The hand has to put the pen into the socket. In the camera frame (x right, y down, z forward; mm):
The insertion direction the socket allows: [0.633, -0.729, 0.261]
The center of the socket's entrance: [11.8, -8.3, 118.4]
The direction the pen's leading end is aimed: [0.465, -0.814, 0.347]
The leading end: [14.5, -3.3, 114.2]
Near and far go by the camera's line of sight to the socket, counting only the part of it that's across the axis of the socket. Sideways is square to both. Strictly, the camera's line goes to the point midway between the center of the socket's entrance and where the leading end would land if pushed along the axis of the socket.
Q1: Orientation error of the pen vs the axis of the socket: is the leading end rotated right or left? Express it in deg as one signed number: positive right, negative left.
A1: -11
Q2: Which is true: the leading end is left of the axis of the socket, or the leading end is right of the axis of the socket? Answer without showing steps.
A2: right
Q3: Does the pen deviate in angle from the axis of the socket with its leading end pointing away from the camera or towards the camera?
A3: away
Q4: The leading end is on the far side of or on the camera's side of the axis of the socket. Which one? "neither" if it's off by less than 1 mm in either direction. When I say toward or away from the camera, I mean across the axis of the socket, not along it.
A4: camera's side
